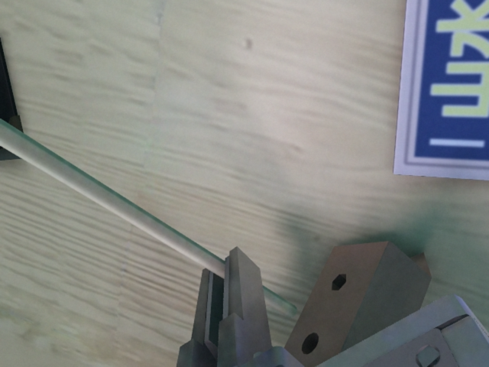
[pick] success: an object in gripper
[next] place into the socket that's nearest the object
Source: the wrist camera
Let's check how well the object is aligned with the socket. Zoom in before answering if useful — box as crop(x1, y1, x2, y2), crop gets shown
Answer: crop(240, 257, 350, 367)
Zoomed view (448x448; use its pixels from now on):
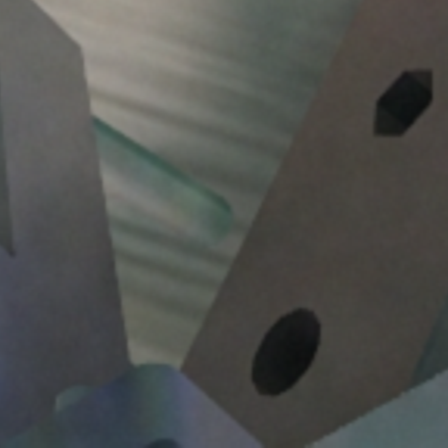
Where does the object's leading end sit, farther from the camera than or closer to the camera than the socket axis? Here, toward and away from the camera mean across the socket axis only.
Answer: Farther
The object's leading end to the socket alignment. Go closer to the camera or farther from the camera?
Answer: Closer
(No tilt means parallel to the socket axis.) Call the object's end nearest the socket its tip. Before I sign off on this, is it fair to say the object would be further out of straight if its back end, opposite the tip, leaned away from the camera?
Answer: No
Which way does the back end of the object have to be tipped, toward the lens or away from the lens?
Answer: Away from the lens
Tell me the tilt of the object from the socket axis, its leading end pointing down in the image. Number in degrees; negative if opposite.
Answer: -4
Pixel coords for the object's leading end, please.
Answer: [213, 223]
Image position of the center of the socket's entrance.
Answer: [285, 351]
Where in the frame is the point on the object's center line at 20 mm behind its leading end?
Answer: [117, 164]
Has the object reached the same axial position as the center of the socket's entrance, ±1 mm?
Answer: No
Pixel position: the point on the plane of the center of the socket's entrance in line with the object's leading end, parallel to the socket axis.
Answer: [285, 278]
